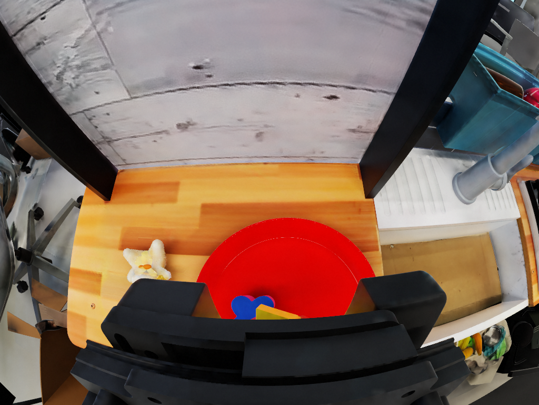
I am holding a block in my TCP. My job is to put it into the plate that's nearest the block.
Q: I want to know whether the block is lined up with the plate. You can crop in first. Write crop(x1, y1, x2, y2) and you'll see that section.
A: crop(90, 75, 420, 405)
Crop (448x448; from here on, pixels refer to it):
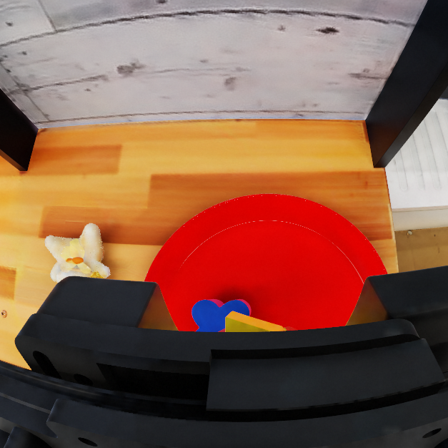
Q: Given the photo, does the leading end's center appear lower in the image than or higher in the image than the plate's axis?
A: Lower
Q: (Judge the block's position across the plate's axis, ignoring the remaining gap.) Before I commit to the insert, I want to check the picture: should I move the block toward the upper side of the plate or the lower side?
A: Move it toward the upper side in the picture.
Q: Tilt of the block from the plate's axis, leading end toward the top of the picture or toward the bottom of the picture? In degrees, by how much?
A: Can't tell exactly from this view: probably between 27° up and 5° down. A closer look or another angle would help.
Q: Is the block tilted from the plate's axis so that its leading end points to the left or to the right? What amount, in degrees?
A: Unclear from this view: probably between 23° left and 9° right. I'd look again from closer, or from another side.
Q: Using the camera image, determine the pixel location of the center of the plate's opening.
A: (269, 322)
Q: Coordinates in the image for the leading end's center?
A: (257, 353)
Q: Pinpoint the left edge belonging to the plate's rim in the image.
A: (140, 317)
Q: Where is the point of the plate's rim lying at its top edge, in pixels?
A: (267, 196)
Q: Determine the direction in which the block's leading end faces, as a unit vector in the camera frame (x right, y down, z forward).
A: [0.03, 0.36, 0.93]
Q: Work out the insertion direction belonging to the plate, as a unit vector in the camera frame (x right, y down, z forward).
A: [0.01, 0.37, 0.93]
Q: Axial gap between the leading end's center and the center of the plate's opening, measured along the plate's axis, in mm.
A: Hard to tell from nearly end-on: roughly 27 to 50 mm. A look from the side would help.
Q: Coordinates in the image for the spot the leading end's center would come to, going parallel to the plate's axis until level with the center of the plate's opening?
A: (255, 341)
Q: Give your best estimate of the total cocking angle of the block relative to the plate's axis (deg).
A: 1°
